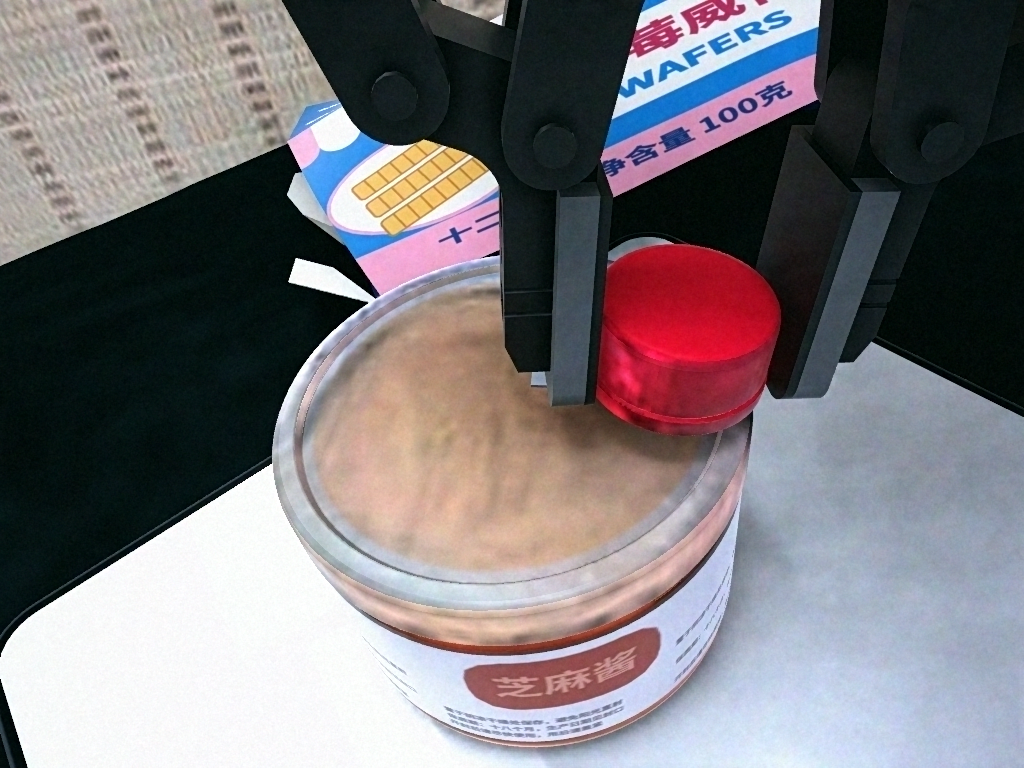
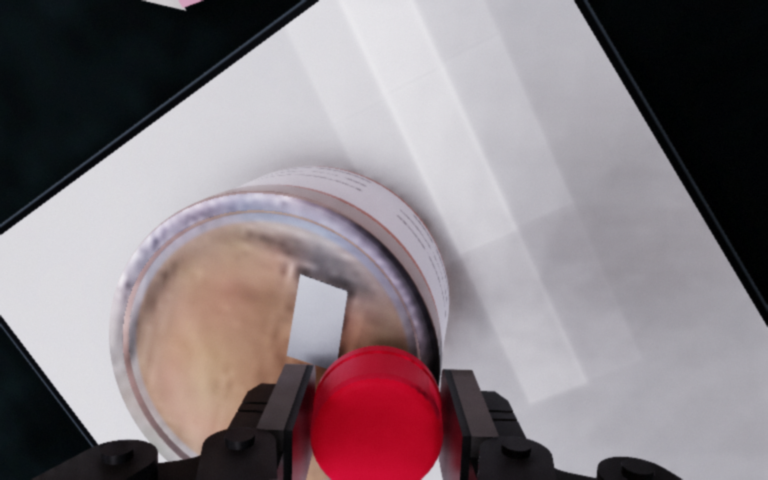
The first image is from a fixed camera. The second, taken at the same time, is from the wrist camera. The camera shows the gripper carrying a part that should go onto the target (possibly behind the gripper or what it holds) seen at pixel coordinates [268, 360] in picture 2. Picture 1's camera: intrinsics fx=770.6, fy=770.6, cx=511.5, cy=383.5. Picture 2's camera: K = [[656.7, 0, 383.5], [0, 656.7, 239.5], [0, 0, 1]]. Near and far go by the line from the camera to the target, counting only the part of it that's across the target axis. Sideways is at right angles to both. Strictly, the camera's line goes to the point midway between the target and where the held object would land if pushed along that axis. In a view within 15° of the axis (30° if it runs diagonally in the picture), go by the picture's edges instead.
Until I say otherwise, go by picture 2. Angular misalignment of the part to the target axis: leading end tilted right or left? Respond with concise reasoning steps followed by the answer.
Leading end at (377, 405)
10 mm back along its center line: (376, 427)
If it were straight, that would be at (370, 426)
The difference has a component of 5.9 px right
At about 4.52 px/mm, that's 5.9 / 4.52 = 1.3 mm
Its back end leans asin(1.3 / 10) = 7° that way, so its leading end points left
=> left
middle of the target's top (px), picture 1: (505, 395)
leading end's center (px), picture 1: (672, 367)
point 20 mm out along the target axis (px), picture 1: (487, 311)
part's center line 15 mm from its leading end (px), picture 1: (687, 296)
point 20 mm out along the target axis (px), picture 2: (239, 398)
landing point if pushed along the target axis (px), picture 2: (381, 392)
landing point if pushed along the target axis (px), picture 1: (672, 394)

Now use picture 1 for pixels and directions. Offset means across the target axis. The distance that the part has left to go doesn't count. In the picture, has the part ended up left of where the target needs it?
No

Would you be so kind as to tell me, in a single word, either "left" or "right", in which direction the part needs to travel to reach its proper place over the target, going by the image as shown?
left
